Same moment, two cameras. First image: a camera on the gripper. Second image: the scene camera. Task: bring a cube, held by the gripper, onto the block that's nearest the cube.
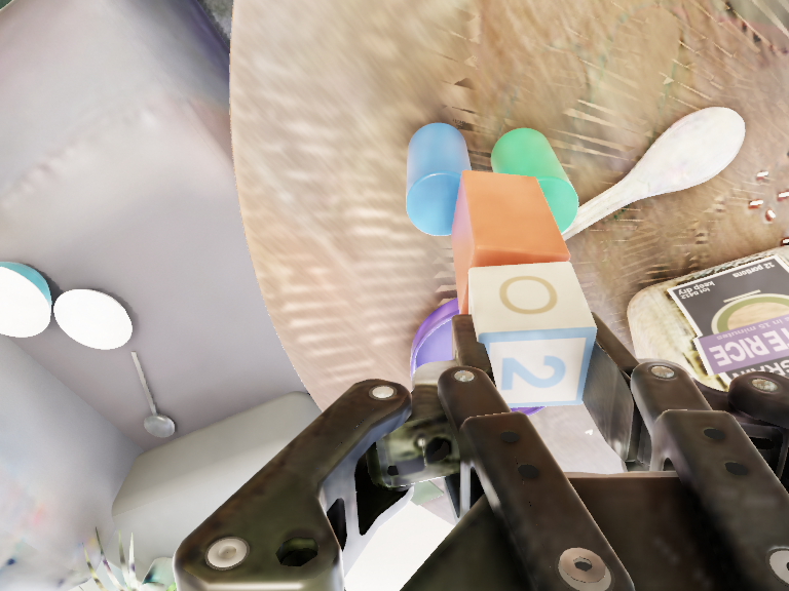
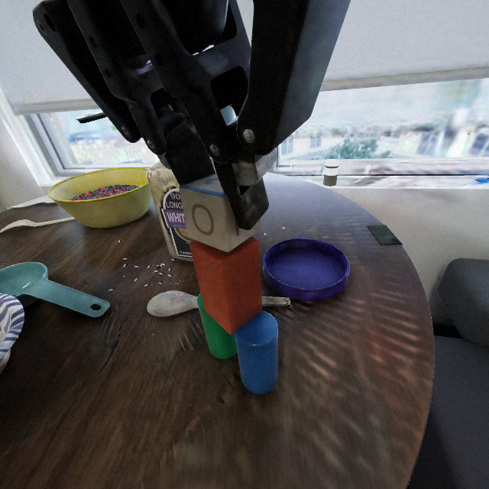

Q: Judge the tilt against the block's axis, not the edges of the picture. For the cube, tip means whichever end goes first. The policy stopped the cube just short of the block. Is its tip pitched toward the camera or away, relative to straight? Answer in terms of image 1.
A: Its tip is pitched toward the camera.
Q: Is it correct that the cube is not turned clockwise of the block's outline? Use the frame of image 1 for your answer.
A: Yes
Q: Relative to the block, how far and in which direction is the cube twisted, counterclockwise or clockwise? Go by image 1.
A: It's twisted 11° counterclockwise.
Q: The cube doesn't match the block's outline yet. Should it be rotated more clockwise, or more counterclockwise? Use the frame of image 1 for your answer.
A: It should be rotated more clockwise.
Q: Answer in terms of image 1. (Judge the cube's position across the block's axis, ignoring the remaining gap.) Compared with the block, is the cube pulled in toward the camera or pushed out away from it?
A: Pushed out
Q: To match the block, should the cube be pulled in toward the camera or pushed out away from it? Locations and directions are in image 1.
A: Pulled in
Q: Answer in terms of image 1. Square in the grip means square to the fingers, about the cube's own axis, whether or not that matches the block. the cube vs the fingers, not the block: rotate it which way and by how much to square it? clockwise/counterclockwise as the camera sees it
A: clockwise, 3°
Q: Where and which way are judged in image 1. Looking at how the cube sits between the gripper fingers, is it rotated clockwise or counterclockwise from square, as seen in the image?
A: Counterclockwise
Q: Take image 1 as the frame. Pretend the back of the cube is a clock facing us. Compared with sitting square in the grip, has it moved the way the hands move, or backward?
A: It has moved backward, 3°.
